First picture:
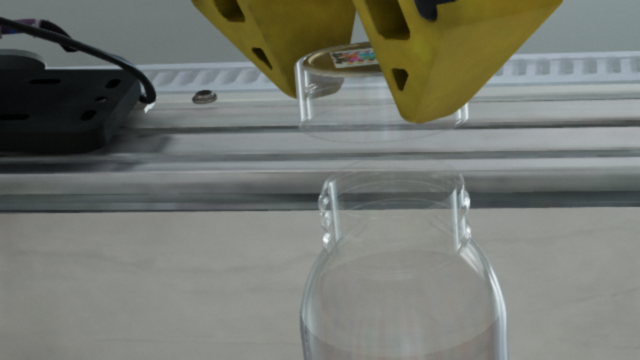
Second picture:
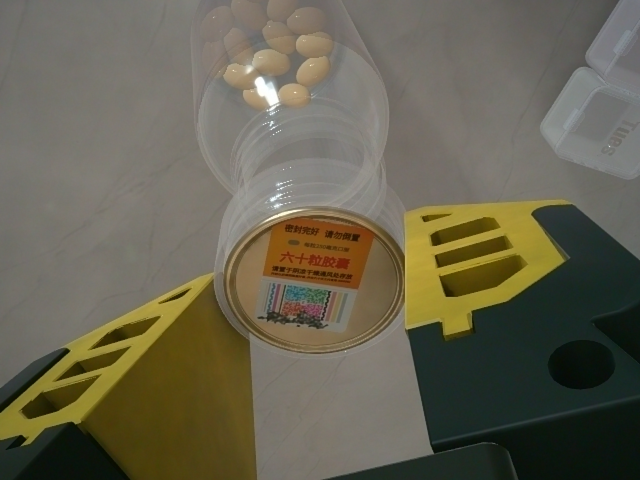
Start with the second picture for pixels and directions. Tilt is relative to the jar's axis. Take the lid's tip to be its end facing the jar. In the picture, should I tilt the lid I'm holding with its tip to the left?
Yes

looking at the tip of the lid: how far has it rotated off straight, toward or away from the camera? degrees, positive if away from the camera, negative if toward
+5°

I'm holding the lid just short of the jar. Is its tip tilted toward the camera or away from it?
Away from the camera.

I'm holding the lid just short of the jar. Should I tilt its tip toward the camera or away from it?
Toward the camera.

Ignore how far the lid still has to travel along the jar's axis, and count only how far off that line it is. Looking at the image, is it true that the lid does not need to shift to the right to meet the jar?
No

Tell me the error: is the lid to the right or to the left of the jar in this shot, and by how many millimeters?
To the left, 2.0 millimeters

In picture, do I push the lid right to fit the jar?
Yes
